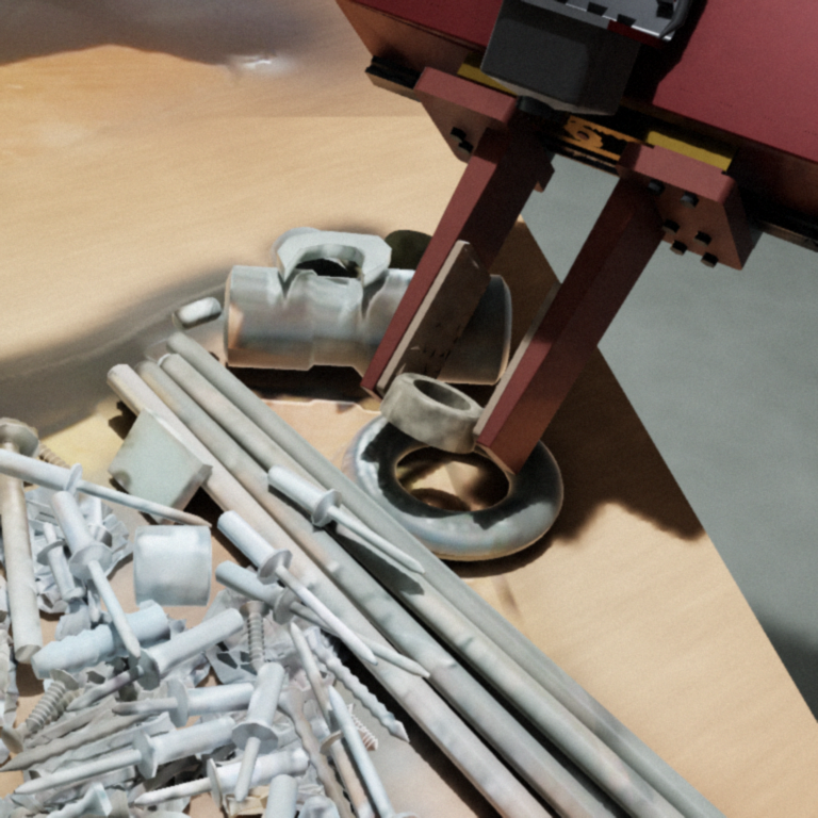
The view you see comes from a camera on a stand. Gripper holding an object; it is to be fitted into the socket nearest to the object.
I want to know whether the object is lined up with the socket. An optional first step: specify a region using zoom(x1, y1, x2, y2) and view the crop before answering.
zoom(210, 220, 570, 580)
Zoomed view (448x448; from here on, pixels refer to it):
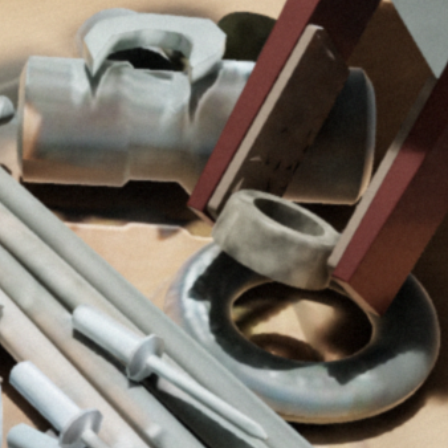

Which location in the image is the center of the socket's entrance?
(305, 300)

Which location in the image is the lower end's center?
(269, 257)

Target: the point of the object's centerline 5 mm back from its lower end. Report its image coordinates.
(281, 233)

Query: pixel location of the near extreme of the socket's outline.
(296, 359)

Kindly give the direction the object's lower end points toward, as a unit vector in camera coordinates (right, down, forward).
[-0.41, 0.87, 0.27]

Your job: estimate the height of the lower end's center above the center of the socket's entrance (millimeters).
13 mm

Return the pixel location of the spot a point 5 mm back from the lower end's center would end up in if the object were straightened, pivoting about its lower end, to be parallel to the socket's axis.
(273, 235)

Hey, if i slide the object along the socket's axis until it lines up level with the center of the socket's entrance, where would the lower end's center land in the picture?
(260, 314)

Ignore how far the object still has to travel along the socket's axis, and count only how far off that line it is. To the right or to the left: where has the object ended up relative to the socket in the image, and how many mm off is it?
To the left, 8 mm

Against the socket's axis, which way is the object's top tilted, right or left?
right

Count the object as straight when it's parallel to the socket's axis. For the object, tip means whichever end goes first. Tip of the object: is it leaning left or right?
Left.

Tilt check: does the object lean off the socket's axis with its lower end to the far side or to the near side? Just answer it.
near side

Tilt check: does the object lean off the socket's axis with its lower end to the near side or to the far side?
near side

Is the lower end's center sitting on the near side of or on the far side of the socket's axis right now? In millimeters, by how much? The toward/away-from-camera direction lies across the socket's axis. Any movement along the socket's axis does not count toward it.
near side, 6 mm

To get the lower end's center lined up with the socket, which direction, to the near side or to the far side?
far side

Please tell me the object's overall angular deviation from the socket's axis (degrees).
26 degrees
